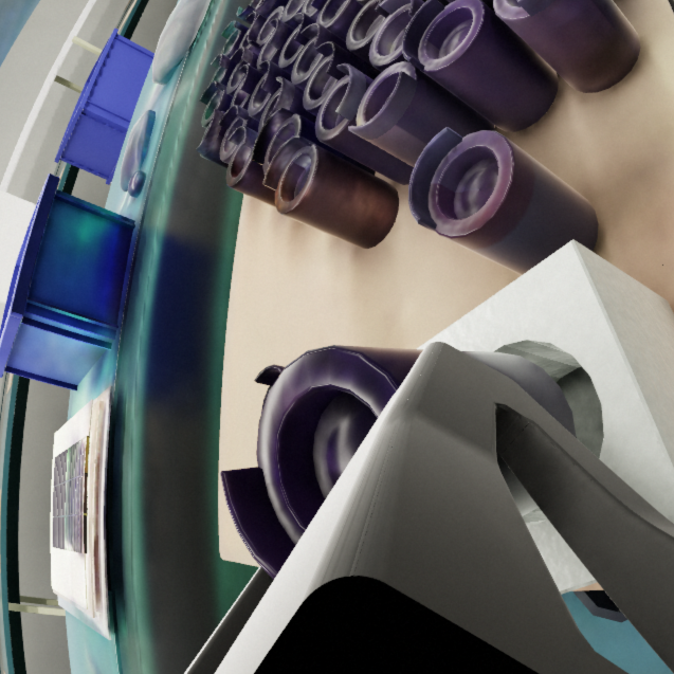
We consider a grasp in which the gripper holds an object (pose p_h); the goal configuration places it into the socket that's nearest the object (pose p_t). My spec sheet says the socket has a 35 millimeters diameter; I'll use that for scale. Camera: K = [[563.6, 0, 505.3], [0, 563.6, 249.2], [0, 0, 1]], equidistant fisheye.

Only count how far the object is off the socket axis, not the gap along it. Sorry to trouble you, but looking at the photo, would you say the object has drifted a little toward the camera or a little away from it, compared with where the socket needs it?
away
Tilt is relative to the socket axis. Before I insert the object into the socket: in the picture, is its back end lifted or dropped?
Dropped
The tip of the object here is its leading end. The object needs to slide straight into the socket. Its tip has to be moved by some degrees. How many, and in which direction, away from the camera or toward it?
10.4 degrees, toward the camera.
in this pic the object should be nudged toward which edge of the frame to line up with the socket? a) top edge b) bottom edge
a
